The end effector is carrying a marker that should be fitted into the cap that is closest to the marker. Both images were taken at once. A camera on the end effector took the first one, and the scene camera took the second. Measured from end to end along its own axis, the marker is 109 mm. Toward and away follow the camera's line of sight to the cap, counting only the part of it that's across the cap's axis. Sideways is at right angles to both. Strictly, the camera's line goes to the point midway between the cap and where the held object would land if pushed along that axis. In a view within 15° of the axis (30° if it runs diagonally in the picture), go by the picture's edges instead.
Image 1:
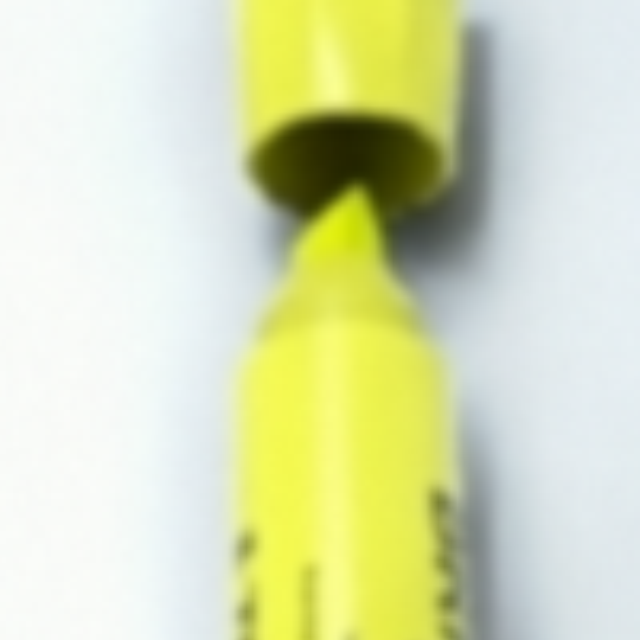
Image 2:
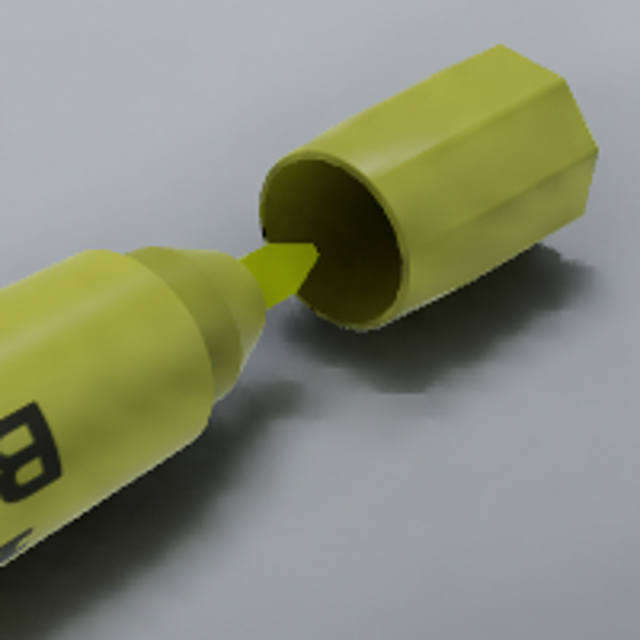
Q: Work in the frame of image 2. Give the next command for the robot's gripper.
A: It's lined up and straight, so slide it straight in.
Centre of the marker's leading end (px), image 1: (341, 198)
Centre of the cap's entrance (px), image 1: (347, 167)
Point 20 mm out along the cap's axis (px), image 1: (351, 394)
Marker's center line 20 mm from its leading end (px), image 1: (349, 425)
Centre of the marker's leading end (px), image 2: (301, 256)
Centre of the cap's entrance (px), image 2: (331, 242)
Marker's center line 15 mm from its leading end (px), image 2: (144, 343)
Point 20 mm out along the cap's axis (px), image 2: (118, 359)
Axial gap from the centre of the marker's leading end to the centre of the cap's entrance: 2.6 mm
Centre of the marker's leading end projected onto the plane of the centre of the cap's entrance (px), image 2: (326, 242)
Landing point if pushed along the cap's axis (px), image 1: (341, 169)
